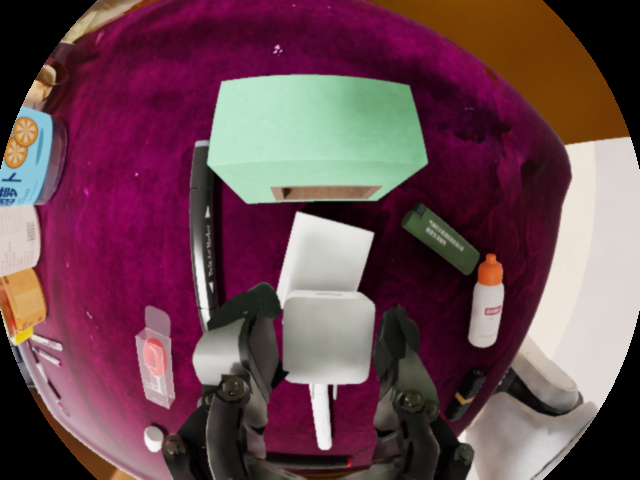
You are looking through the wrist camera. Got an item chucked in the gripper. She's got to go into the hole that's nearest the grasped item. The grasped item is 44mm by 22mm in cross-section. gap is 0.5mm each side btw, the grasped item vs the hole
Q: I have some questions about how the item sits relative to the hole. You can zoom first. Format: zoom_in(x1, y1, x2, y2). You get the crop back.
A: zoom_in(110, 30, 470, 390)
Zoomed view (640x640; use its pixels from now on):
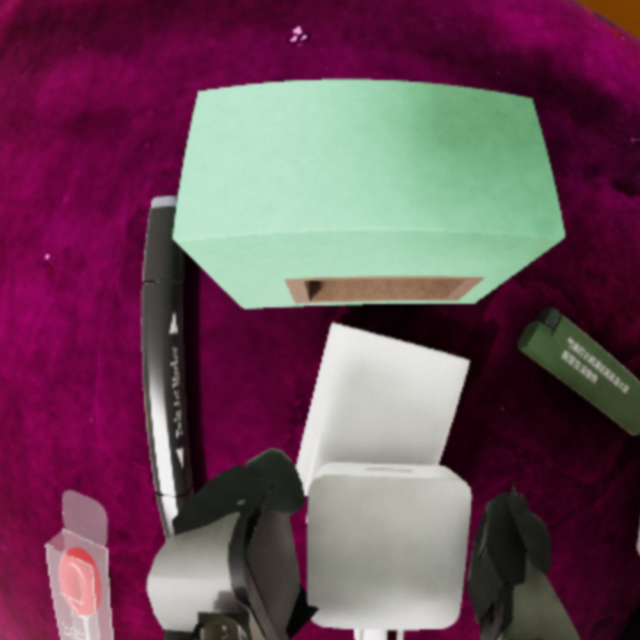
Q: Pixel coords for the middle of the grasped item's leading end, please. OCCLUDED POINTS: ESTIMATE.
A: (389, 469)
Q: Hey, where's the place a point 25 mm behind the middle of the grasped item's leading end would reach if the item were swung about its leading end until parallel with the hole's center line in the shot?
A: (392, 550)
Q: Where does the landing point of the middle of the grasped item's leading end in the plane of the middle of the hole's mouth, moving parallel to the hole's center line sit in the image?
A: (382, 288)
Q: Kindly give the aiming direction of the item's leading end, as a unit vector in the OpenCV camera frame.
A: [0.04, -1.00, 0.07]
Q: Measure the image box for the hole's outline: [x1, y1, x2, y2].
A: [303, 279, 465, 301]
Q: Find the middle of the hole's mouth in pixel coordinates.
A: (382, 290)
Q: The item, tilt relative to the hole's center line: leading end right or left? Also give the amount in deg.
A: 5° right
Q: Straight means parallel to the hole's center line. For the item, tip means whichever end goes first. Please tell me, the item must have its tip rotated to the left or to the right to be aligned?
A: To the left.
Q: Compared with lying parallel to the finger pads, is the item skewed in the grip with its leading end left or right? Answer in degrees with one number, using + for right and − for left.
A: -1
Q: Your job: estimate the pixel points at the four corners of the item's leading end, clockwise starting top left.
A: (323, 461), (450, 465), (467, 478), (314, 473)
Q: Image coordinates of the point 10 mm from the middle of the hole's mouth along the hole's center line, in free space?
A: (383, 322)
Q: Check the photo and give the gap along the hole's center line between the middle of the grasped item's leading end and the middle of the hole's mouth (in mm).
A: 53.0
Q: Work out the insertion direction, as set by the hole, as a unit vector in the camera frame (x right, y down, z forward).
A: [-0.04, -1.00, 0.06]
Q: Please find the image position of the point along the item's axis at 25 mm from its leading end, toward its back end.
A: (385, 550)
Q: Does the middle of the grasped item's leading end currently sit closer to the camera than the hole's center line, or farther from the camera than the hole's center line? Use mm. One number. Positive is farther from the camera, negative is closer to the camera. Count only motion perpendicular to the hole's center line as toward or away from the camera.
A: -1.8
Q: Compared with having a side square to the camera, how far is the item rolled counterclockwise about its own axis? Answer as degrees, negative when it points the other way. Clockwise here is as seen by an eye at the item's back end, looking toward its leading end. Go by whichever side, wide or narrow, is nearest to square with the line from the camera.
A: -4
